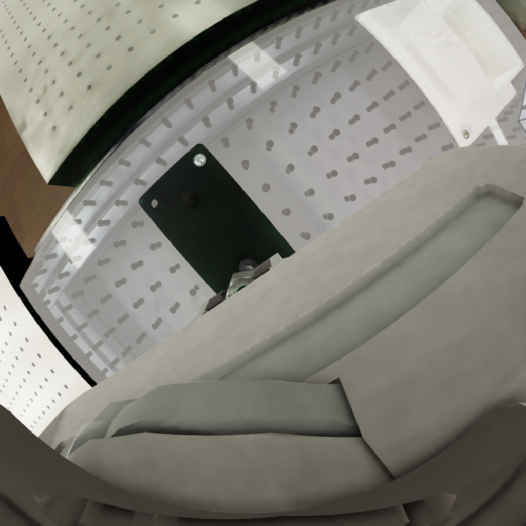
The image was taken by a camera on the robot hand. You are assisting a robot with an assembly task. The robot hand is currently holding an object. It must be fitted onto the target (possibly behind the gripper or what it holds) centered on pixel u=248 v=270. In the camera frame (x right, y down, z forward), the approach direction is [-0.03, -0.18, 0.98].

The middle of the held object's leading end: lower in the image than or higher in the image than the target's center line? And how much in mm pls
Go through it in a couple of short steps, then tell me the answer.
Leading end at (246, 288), target at (248, 270)
Gap along the axis ≈ 54.8 mm
Pushed straight on, it lands at (248, 267)
Its miss has a component of 3.1 px toward the top of the picture
Scale that way ≈ 1.36 px/mm
Offset = 3.1 / 1.36 = 2.3 mm
So: higher, 2.3 mm
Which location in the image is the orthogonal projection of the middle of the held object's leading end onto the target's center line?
(246, 292)
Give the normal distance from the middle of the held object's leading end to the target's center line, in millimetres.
2.3 mm
